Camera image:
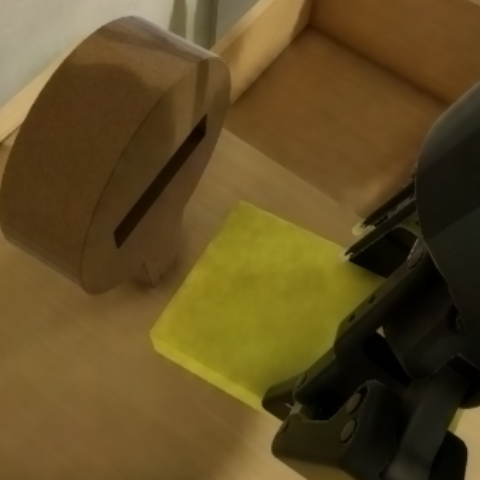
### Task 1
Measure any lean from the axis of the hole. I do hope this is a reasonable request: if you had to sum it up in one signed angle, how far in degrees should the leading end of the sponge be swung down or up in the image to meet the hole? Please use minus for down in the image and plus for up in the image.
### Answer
+4°
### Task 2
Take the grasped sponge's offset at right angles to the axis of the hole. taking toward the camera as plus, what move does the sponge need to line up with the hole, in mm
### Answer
-8 mm
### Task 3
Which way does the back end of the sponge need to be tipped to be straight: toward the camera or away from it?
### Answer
The back end needs to be tipped away from the camera.
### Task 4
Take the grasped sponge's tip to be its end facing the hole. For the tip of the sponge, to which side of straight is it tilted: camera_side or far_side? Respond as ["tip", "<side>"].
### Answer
["tip", "far_side"]
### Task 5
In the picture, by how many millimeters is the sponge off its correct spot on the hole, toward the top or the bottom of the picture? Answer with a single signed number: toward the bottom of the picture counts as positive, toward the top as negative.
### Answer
+27 mm
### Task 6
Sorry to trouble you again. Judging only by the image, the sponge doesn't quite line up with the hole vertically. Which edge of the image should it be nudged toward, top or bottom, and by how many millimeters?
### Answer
Top, 27 mm
